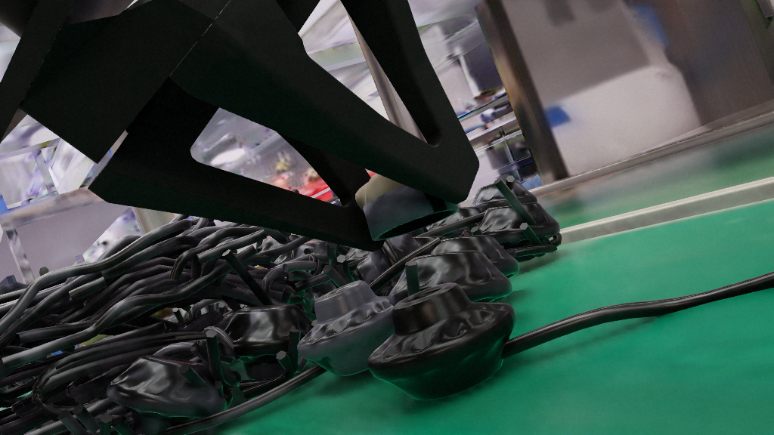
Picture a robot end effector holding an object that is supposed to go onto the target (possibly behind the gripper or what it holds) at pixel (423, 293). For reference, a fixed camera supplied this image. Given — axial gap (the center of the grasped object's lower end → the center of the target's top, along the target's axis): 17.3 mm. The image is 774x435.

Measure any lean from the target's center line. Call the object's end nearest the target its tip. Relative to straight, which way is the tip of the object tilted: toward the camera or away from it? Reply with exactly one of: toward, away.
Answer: toward
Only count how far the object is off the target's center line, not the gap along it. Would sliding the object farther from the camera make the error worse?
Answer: Yes
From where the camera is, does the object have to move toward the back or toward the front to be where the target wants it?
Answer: front
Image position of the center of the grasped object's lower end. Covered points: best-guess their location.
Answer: [415, 224]
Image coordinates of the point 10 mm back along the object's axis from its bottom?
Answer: [403, 190]
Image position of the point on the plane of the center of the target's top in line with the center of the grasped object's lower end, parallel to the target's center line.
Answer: [439, 284]
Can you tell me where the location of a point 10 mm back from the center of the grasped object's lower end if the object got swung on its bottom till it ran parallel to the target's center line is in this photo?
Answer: [402, 190]
